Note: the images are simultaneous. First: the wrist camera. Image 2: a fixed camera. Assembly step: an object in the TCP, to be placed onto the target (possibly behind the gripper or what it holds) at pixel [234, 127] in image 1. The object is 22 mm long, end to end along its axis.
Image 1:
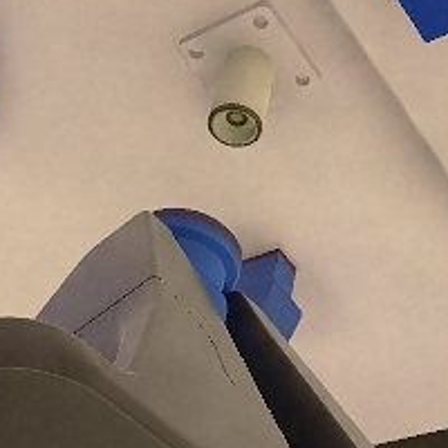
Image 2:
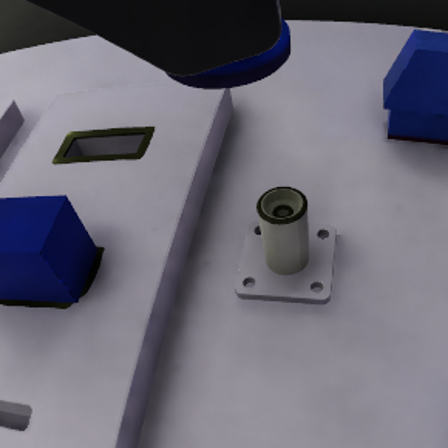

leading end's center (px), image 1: (187, 245)
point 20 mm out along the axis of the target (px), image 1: (212, 221)
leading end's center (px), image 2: (226, 56)
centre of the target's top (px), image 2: (281, 203)
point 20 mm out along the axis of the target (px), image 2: (271, 104)
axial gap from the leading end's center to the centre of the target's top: 32 mm
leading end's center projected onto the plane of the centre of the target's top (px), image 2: (256, 233)
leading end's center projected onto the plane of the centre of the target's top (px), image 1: (226, 88)
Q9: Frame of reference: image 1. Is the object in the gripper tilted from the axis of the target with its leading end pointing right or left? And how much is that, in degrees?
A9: 1 degree right
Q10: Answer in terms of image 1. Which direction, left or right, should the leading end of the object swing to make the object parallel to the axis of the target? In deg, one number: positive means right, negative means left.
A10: -1
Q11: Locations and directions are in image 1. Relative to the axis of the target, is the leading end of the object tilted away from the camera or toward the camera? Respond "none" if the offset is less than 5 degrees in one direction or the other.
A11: none
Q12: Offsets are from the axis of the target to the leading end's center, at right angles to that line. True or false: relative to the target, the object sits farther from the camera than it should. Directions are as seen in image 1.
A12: False
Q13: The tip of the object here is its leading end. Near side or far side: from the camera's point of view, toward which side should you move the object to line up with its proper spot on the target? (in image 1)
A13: Far side
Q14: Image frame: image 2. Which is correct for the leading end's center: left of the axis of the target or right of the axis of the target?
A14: left
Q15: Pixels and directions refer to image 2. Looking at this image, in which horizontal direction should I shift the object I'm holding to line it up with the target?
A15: To the right.
